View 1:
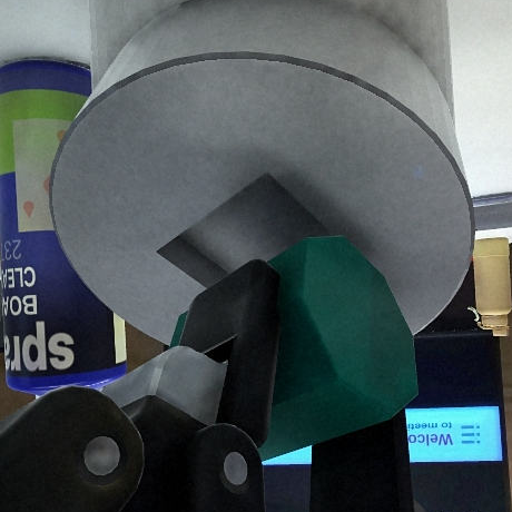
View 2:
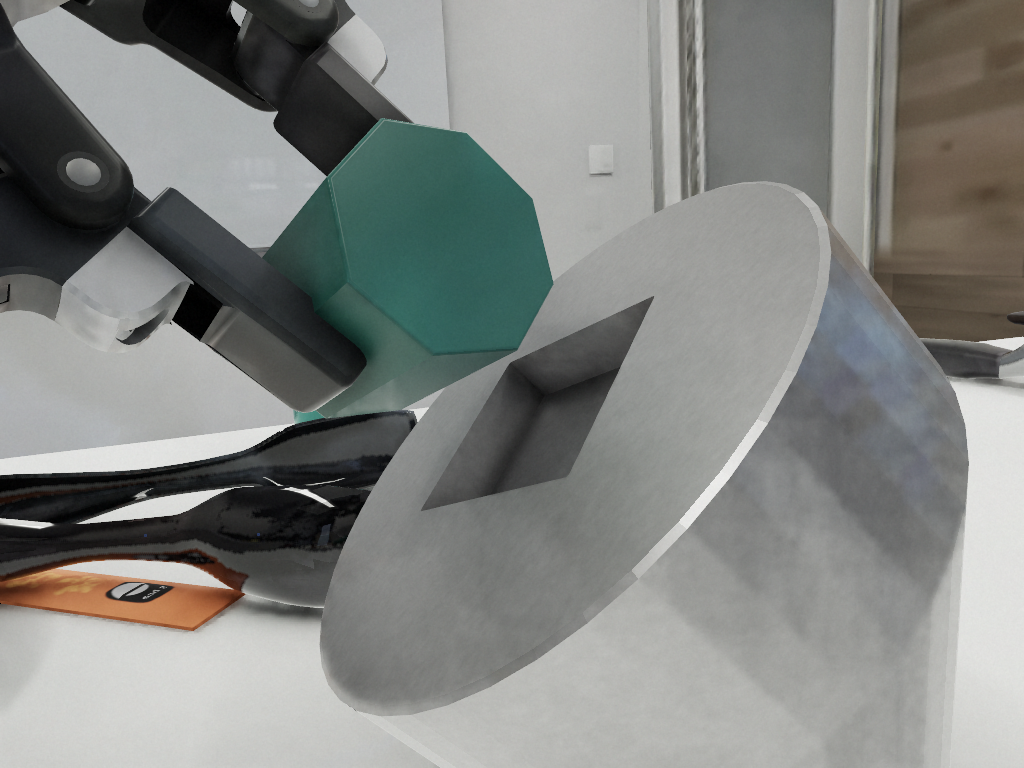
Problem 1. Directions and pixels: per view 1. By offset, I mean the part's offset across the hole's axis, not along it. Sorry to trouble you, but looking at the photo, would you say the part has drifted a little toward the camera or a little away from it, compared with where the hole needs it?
toward
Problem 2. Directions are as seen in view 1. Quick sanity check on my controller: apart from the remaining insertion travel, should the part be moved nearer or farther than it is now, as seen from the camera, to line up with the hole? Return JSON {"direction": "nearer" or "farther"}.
{"direction": "farther"}
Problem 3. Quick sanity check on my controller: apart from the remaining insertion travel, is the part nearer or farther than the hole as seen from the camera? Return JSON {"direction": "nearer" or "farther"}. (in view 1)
{"direction": "nearer"}
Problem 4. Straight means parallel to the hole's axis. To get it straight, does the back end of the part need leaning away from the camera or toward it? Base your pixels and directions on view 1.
Away from the camera
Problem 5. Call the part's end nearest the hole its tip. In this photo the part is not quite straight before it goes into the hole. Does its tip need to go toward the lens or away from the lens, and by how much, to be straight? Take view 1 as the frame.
Toward the lens, 1.8°
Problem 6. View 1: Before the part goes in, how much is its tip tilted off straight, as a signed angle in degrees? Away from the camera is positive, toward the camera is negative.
+1.8°
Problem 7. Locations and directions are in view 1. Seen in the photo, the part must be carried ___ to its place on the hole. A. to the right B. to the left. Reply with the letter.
B
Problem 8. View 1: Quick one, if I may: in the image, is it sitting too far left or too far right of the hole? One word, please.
right
